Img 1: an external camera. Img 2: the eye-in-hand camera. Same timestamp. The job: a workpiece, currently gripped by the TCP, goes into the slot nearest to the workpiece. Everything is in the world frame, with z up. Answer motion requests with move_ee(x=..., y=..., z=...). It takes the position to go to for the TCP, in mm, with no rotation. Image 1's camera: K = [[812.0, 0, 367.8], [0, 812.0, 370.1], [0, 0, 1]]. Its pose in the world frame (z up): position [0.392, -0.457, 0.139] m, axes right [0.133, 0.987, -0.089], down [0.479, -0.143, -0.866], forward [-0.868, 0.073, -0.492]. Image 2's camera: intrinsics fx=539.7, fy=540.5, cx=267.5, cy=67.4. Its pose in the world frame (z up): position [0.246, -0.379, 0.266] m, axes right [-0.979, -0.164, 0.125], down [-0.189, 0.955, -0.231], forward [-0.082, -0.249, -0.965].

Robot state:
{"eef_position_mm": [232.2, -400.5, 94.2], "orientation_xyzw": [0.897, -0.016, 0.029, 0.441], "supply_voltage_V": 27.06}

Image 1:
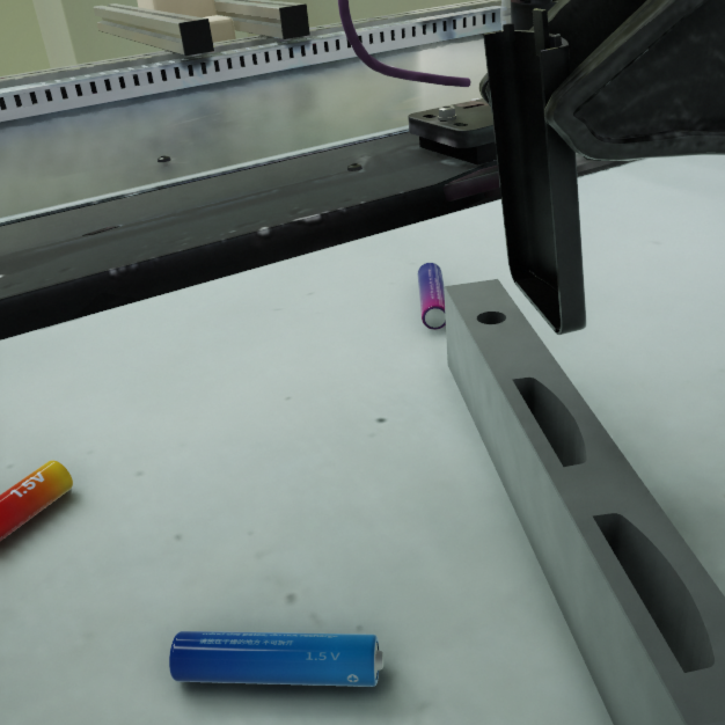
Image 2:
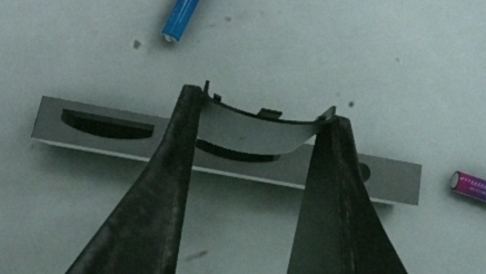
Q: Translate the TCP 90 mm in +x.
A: move_ee(x=322.2, y=-400.5, z=94.2)
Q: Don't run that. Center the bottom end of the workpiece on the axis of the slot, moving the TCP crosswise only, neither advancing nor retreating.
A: move_ee(x=232.7, y=-399.7, z=94.2)
